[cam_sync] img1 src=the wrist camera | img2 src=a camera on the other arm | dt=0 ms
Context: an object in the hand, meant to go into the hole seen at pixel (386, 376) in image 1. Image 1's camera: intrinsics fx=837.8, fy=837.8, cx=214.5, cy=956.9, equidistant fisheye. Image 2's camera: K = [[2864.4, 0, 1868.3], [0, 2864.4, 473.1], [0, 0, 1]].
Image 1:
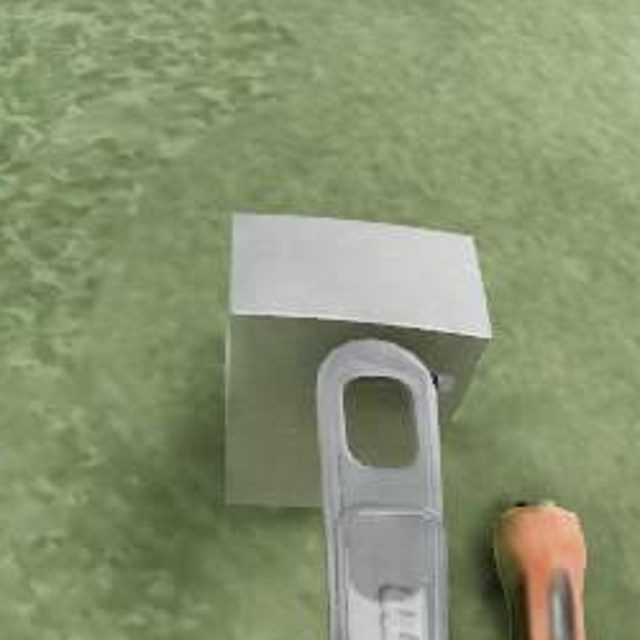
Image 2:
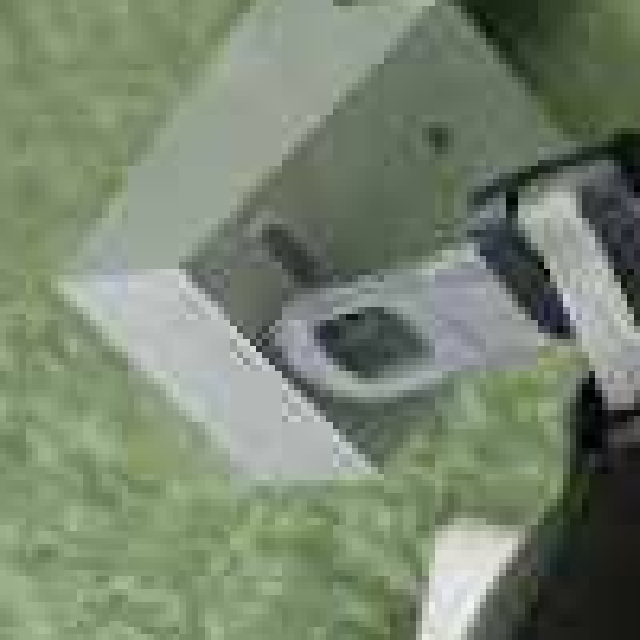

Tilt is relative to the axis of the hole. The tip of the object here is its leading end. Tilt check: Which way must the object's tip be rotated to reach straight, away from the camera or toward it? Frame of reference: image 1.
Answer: The tip must be rotated 11° away from the camera.
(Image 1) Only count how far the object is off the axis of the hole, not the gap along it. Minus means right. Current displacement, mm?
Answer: 3 mm
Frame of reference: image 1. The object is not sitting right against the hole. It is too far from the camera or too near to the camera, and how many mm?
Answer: Too near to the camera, by 18 mm.
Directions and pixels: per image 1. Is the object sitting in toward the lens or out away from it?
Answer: in
